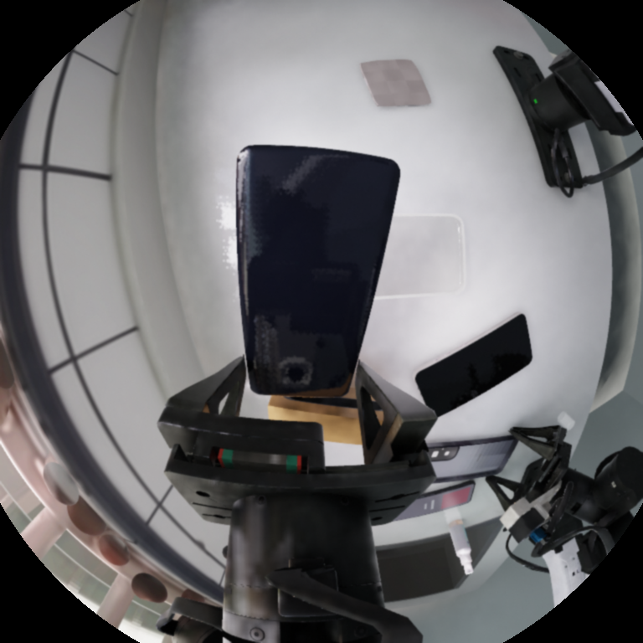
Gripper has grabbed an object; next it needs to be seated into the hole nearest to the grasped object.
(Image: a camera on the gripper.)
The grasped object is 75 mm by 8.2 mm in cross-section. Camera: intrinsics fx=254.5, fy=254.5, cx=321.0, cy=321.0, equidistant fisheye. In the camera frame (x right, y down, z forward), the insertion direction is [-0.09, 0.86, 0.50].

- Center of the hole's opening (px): (337,401)
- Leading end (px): (299,394)
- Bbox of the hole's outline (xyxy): [288, 390, 384, 410]
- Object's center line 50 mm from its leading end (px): (302,346)
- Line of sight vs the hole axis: 42.5°
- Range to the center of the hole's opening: 20.4 cm
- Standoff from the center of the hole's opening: 5 mm
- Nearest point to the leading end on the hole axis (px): (337,397)
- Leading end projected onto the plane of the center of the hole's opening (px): (299,398)
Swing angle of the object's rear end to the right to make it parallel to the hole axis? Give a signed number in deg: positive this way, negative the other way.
-1.4
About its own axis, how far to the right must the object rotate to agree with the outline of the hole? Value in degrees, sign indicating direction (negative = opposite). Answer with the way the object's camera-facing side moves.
-9.8
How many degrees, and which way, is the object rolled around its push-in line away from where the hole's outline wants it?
9.8° counterclockwise.
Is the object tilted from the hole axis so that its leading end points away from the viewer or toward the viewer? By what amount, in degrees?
Away, 5.7°
